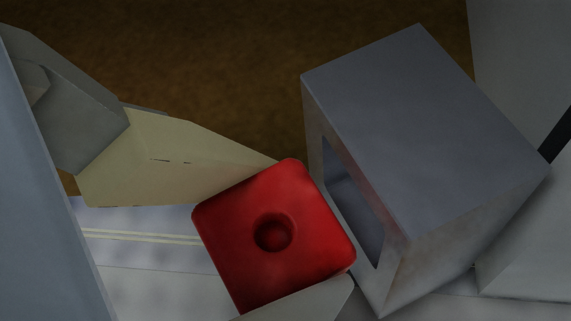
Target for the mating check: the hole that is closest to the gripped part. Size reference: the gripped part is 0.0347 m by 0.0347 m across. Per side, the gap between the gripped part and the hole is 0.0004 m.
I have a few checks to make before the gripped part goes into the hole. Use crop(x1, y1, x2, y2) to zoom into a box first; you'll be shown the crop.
crop(170, 60, 420, 310)
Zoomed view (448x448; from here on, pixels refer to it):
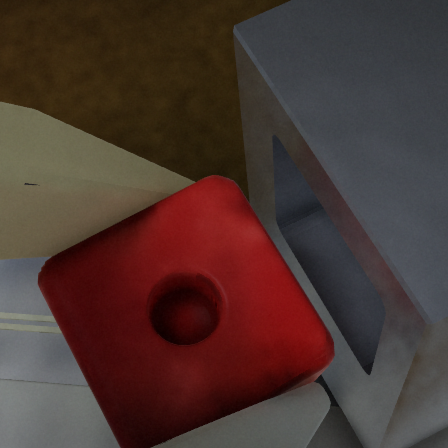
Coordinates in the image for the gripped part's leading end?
(273, 282)
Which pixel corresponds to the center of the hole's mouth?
(322, 259)
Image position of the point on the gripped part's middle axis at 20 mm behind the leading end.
(170, 340)
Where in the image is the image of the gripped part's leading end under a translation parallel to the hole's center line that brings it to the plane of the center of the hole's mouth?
(322, 258)
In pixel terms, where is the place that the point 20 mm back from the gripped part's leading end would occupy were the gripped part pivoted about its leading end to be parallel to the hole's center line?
(167, 335)
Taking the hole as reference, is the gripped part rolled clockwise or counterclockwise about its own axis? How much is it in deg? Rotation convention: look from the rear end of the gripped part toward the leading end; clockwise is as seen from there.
10° clockwise
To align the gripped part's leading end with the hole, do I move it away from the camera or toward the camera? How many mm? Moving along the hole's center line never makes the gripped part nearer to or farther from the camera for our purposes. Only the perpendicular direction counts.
0.4 mm away
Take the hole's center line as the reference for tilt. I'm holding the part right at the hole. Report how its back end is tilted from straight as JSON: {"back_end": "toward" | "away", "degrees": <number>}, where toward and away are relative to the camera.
{"back_end": "toward", "degrees": 3}
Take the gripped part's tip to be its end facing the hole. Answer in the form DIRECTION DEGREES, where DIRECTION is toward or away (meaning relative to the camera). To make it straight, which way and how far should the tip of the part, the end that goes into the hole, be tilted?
toward 3
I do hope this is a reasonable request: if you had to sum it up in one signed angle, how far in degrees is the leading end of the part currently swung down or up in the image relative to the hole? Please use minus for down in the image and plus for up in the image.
+3°
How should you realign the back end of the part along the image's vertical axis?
Tilt it up
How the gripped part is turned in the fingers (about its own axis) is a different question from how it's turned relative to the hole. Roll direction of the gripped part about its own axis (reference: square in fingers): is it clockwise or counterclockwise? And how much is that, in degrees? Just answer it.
1° counterclockwise
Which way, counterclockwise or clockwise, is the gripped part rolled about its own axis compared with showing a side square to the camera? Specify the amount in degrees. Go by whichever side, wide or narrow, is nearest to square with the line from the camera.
10° counterclockwise
